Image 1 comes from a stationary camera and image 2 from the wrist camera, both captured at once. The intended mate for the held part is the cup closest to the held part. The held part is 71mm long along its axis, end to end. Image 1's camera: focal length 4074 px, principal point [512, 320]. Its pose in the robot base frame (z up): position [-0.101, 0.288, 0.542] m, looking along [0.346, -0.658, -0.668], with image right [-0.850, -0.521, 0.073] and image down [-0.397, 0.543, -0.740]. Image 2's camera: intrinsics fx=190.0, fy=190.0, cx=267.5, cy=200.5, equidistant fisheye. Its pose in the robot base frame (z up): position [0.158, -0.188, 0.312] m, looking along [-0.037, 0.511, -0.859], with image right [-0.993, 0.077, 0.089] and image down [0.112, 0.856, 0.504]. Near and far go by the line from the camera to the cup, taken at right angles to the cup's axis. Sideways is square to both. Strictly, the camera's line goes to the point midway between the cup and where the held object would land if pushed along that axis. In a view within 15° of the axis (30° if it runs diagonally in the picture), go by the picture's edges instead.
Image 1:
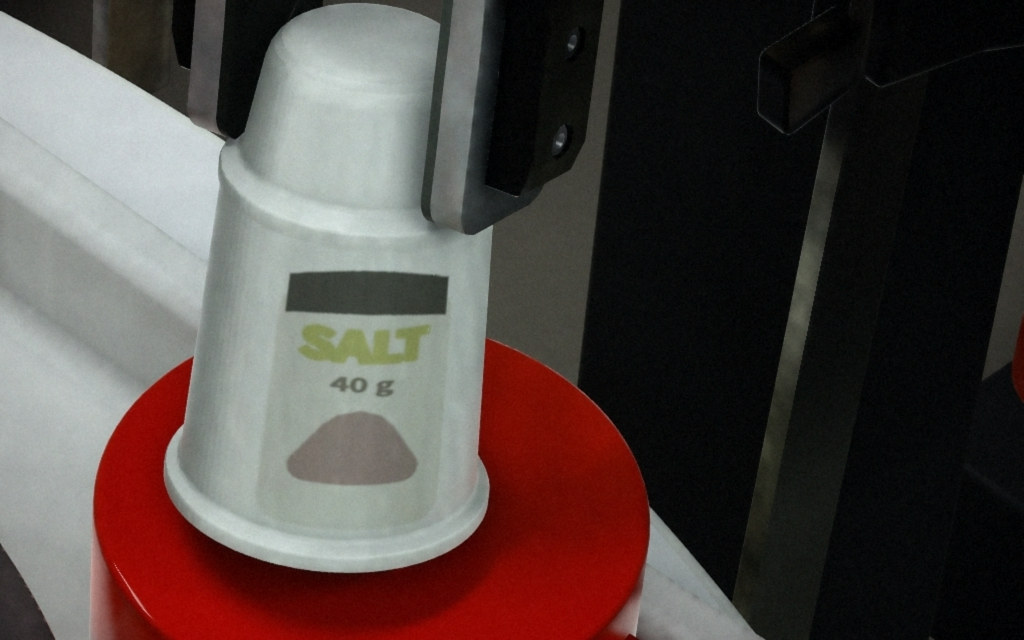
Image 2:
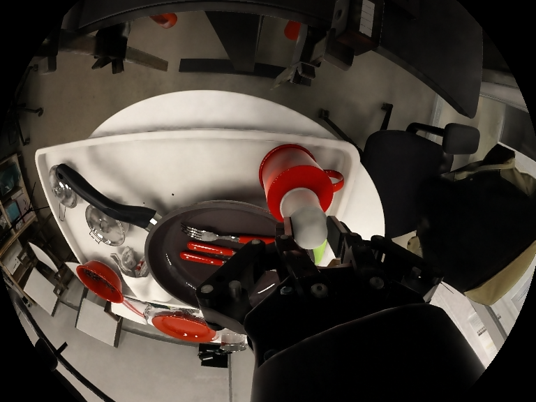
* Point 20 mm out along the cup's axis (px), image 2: [306, 207]
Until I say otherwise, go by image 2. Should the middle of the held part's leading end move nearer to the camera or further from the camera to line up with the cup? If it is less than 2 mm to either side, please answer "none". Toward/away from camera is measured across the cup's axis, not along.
Nearer
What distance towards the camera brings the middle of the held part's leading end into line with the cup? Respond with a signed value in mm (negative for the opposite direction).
+5.5
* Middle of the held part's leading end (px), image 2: [299, 206]
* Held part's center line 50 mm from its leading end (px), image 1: [359, 175]
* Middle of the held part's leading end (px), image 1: [326, 486]
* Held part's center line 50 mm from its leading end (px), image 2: [307, 225]
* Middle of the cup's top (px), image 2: [301, 198]
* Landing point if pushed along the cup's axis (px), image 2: [298, 204]
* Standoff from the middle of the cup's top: 6.5 mm
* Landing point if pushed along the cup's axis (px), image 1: [324, 518]
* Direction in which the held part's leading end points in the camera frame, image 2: [0.01, -0.31, 0.95]
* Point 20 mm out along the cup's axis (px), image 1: [380, 399]
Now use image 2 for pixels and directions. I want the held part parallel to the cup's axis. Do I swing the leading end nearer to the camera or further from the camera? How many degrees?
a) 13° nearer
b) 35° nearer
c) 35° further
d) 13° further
a
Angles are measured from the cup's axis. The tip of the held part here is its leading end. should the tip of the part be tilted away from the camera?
no
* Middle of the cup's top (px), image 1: [373, 499]
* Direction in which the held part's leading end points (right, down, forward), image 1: [-0.11, 0.87, 0.48]
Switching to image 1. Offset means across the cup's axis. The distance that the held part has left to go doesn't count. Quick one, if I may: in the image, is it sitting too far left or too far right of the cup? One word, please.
left
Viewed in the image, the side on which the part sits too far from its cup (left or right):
Left
